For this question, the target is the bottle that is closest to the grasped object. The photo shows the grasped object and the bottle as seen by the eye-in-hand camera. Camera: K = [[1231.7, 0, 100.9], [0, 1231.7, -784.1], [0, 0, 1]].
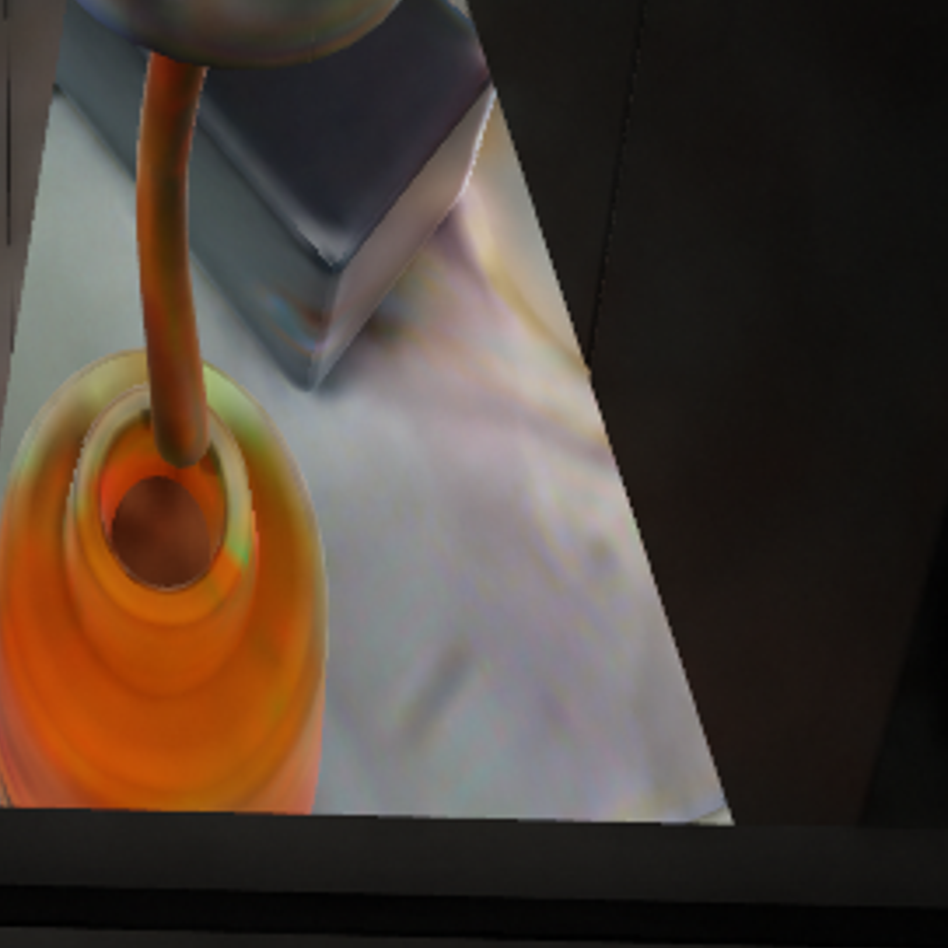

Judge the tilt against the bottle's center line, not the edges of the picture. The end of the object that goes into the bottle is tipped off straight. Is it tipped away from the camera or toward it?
toward
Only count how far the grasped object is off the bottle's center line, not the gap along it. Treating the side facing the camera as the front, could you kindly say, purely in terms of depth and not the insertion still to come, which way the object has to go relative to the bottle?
Toward the front
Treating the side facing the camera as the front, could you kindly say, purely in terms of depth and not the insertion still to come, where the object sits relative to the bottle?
Behind it
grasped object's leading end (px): (181, 436)
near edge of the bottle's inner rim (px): (156, 587)
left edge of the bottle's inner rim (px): (99, 484)
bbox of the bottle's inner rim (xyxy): [100, 413, 225, 586]
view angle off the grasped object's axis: 26°
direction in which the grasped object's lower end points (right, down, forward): [-0.01, 0.94, 0.34]
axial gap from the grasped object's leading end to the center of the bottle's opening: 1.2 mm
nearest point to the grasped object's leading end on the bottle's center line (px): (163, 491)
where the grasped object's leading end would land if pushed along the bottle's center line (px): (180, 440)
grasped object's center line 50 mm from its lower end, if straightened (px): (195, 225)
